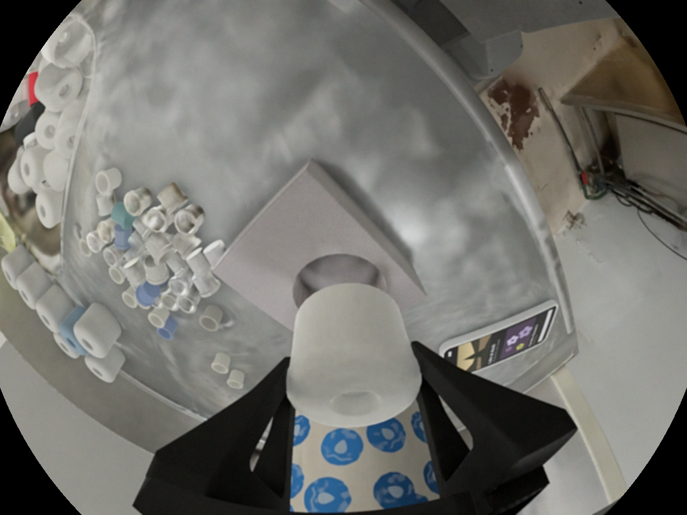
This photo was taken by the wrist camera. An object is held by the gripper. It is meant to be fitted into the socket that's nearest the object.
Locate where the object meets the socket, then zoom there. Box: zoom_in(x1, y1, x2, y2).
zoom_in(190, 190, 470, 470)
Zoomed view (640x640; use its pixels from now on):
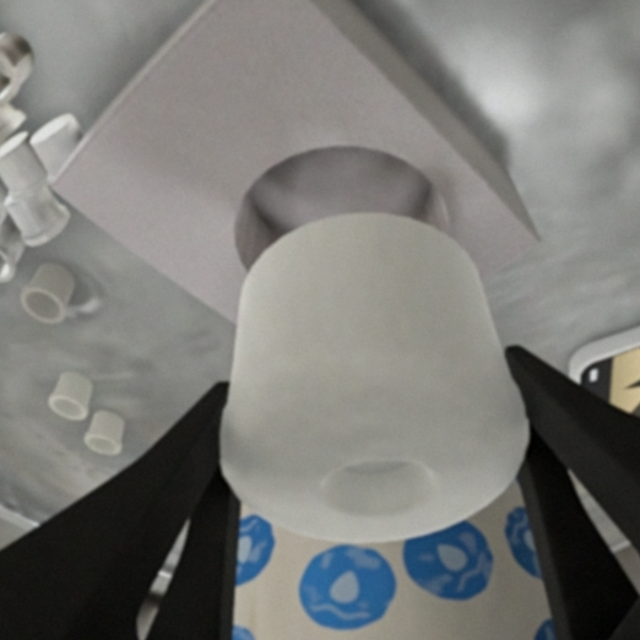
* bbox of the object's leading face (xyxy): [241, 212, 482, 391]
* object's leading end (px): (362, 314)
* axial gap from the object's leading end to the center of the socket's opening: 28.7 mm
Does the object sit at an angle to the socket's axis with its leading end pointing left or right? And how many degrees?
0 deg
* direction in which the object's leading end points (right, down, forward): [-0.04, -0.45, 0.89]
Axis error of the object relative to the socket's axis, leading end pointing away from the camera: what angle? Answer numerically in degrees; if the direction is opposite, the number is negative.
4
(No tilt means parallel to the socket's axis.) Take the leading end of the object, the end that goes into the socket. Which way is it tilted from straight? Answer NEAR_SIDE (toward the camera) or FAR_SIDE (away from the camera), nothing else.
FAR_SIDE
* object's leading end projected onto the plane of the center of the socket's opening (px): (356, 238)
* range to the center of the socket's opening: 15.9 cm
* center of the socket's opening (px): (341, 239)
